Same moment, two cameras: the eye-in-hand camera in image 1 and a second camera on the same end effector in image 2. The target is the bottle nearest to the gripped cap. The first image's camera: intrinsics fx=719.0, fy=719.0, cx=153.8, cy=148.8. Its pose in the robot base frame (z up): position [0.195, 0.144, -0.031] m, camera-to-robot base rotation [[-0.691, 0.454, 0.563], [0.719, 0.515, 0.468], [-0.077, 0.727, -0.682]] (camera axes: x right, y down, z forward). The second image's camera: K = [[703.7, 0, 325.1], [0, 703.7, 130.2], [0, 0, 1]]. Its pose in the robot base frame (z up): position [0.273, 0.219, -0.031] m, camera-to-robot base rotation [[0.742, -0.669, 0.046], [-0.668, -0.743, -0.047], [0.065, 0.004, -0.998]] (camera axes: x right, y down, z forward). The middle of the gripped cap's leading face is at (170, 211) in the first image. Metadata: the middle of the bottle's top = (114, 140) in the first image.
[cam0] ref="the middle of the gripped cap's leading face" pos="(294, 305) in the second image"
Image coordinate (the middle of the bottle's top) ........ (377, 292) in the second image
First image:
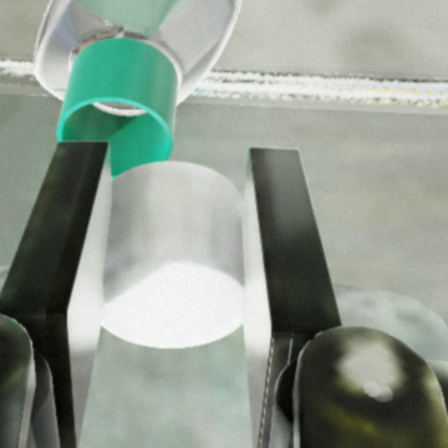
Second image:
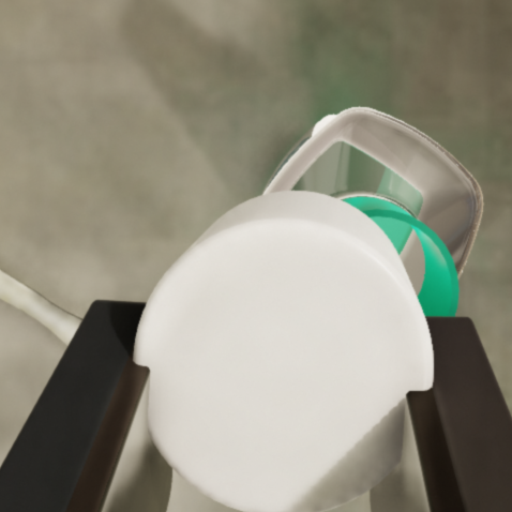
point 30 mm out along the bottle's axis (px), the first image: (90, 291)
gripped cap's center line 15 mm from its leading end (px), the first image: (171, 290)
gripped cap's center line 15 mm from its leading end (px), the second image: (284, 357)
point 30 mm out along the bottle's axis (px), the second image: (430, 381)
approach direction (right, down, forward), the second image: [-0.07, 0.00, 1.00]
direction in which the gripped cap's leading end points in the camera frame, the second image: [0.01, -0.03, 1.00]
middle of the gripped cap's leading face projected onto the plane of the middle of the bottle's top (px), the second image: (292, 277)
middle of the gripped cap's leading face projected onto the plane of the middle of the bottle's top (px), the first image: (174, 149)
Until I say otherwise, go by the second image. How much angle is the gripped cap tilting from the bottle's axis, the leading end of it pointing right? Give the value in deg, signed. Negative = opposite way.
4
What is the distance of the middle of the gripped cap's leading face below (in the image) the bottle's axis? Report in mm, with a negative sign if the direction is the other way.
-2.0
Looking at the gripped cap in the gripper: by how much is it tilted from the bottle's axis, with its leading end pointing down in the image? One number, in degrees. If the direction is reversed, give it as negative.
-1
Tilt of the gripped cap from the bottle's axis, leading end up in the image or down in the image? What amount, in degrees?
up, 1°
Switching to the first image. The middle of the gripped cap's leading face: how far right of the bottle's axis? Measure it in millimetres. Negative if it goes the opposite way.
10.5
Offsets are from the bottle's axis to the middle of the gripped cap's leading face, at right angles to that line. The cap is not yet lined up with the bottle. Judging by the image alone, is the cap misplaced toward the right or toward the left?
Toward the right
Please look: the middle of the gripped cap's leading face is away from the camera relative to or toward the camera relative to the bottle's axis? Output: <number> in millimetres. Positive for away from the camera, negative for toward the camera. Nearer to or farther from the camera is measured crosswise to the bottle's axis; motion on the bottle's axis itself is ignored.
0.3
